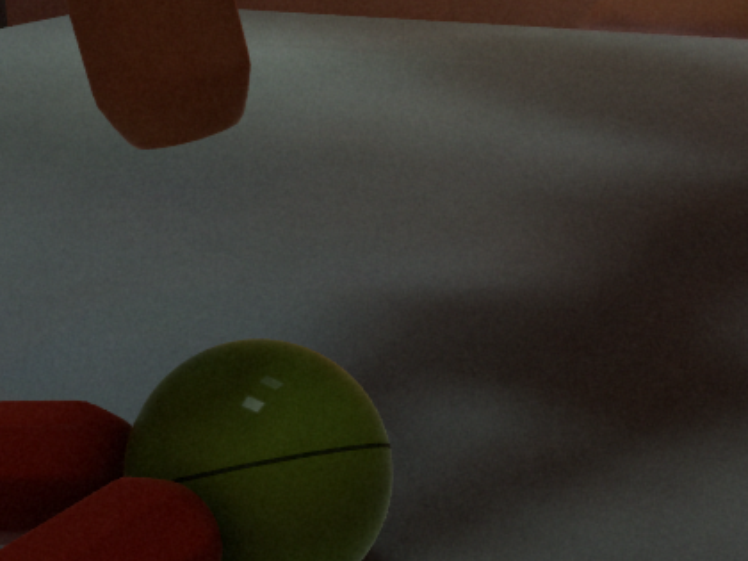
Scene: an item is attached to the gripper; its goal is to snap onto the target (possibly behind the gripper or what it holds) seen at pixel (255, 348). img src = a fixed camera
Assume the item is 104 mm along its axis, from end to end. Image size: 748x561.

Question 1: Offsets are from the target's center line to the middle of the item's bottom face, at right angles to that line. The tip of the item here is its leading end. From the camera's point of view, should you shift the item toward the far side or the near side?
The far side

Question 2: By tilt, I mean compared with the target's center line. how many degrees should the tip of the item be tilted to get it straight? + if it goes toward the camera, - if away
-2°

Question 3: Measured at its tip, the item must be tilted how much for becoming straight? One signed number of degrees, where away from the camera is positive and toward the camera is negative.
+2°

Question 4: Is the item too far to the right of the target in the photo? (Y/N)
N

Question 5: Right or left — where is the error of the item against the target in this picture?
Left

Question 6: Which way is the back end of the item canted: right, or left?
It's canted left.

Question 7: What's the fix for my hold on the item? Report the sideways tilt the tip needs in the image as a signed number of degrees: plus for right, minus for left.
-13°
